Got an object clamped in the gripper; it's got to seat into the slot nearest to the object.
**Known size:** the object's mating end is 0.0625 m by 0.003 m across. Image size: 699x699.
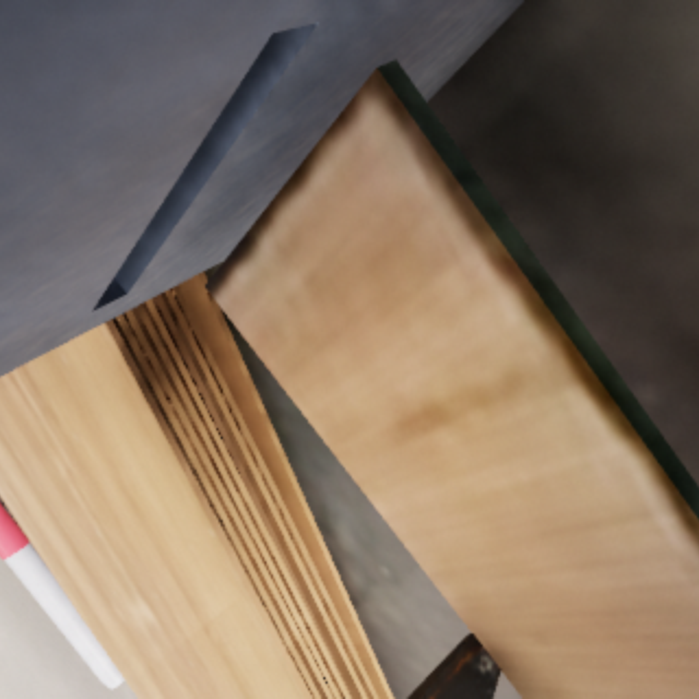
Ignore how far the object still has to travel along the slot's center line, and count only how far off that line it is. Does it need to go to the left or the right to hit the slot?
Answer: left
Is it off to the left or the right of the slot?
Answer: right
